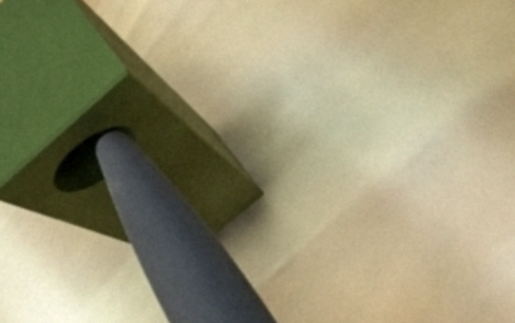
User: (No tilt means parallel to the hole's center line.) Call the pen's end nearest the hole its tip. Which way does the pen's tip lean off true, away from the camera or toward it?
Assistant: Away

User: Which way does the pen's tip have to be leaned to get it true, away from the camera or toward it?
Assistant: Toward

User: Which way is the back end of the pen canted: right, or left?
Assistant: It's canted left.

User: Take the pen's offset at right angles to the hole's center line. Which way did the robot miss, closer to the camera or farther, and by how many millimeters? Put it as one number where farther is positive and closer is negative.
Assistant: -7.4 mm

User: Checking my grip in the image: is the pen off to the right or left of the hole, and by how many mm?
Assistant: Right, 2.9 mm

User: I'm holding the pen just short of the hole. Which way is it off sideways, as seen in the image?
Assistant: Right.

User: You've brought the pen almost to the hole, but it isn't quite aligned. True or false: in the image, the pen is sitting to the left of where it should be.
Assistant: False
